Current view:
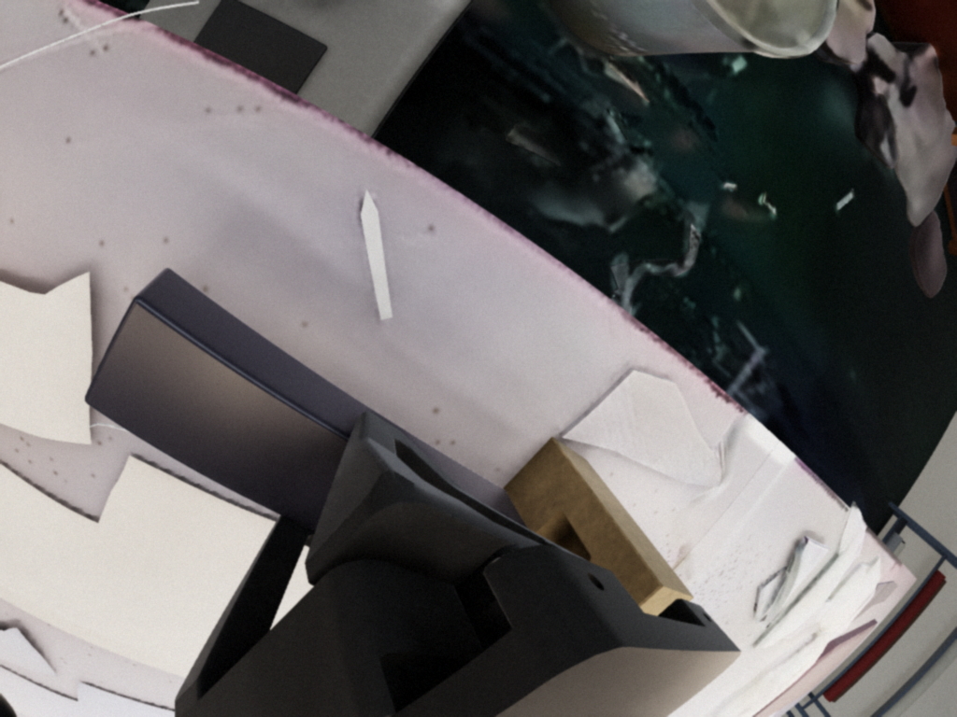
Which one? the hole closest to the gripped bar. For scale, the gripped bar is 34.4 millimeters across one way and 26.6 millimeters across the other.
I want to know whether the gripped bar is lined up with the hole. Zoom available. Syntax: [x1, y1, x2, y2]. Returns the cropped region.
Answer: [130, 197, 650, 717]
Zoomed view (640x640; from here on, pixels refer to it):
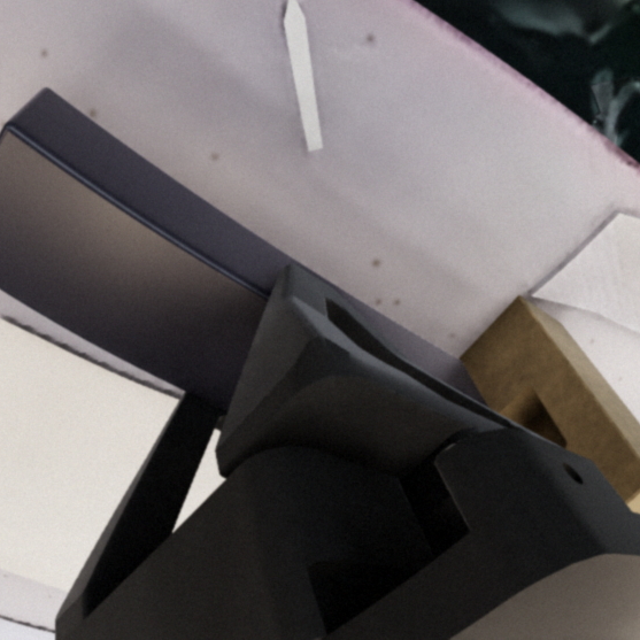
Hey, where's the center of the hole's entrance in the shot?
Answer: (507, 450)
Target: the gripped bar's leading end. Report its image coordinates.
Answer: (440, 421)
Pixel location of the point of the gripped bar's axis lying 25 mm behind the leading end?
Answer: (385, 396)
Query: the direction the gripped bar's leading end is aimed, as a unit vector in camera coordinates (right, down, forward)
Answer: [0.65, 0.54, 0.53]
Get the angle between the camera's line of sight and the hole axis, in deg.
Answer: 42.4°
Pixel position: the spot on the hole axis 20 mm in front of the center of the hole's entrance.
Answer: (463, 433)
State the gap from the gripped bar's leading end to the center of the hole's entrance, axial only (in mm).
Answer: 13.4 mm
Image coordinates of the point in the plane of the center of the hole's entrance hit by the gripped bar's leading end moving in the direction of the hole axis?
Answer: (468, 433)
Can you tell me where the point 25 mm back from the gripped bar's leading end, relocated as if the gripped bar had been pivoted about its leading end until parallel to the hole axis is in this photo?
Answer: (380, 395)
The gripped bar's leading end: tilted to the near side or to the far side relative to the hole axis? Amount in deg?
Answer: far side, 5.0°
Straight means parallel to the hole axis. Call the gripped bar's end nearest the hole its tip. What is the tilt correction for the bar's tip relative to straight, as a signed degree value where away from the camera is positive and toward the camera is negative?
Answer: -5.0°
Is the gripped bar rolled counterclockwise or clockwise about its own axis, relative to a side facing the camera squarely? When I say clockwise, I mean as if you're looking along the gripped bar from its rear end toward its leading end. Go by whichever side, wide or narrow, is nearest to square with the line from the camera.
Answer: clockwise
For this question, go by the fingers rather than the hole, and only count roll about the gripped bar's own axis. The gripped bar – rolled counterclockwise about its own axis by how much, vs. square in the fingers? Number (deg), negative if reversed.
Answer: -2.0
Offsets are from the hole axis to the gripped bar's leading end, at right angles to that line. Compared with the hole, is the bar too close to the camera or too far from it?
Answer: Too far
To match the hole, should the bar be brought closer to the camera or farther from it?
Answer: Closer
